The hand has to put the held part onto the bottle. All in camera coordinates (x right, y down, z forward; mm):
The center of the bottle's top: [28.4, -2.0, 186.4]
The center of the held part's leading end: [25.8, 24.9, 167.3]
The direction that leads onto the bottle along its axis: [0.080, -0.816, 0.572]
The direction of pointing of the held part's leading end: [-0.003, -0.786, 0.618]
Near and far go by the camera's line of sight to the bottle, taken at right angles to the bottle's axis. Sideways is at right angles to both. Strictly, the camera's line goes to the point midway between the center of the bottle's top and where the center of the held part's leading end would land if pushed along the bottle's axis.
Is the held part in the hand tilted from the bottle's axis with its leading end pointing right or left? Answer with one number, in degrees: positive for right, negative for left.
-5
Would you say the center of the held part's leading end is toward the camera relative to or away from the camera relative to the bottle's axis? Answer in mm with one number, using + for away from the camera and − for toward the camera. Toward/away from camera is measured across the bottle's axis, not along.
-0.2
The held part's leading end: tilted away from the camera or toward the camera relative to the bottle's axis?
away
